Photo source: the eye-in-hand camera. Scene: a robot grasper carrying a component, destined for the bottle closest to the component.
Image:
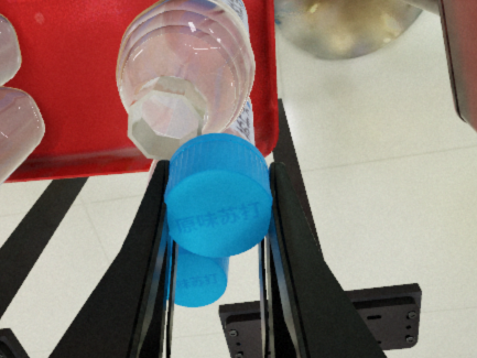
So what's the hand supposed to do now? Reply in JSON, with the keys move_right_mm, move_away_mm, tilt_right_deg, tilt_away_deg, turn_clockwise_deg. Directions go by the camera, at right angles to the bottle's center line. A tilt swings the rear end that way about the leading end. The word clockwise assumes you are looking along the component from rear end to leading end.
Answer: {"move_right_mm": -19.6, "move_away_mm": -5.7, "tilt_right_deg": -4, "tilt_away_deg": -2, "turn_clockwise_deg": 0}
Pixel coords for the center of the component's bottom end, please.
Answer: [217, 179]
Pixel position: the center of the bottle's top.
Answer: [164, 128]
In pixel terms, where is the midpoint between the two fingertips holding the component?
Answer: [217, 175]
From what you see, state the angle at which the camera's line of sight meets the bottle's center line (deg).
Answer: 25
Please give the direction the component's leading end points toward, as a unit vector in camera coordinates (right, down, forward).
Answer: [-0.02, -0.57, 0.82]
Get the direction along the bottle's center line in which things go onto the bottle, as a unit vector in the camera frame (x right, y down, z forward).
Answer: [0.03, -0.53, 0.85]
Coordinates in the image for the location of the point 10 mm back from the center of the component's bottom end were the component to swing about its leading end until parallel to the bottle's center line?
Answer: [216, 196]
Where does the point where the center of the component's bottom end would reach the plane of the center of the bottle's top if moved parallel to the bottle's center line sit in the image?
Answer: [219, 157]
